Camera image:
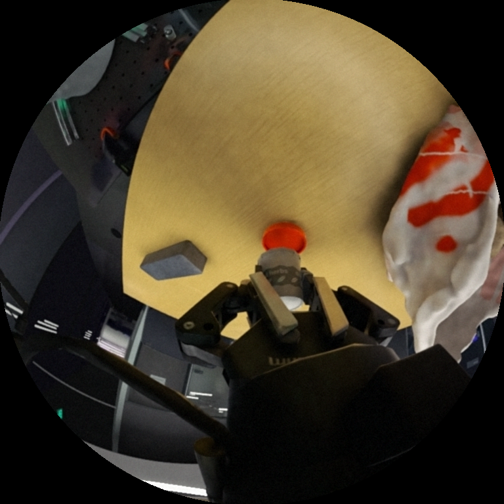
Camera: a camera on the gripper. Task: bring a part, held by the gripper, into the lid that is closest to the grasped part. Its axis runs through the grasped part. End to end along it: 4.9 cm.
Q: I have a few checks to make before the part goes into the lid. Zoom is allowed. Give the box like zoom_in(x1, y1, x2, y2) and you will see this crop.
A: zoom_in(190, 180, 320, 310)
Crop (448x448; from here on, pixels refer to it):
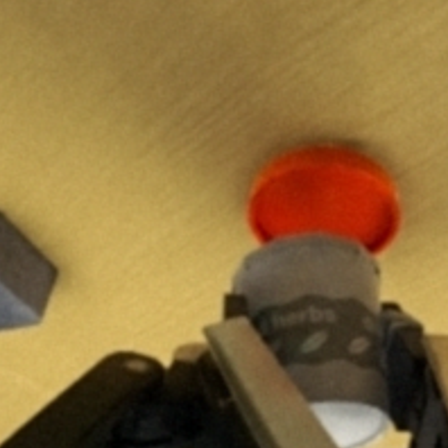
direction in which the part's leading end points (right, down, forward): [0.01, -0.75, 0.66]
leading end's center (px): [306, 282]
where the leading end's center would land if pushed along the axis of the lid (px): [309, 217]

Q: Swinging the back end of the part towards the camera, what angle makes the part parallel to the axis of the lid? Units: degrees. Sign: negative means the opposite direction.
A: -1.3
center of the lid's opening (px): [324, 221]

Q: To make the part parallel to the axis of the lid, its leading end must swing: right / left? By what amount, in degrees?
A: 7.7° right

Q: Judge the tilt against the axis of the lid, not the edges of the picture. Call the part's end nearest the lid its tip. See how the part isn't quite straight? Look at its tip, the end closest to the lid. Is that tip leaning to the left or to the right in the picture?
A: Left
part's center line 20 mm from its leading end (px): [312, 338]

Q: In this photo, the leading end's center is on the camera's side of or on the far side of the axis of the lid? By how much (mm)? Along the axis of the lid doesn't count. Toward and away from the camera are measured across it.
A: 1.7 mm to the camera's side

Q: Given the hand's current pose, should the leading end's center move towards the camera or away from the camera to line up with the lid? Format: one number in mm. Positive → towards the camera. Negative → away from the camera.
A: -1.7
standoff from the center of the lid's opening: 27.0 mm
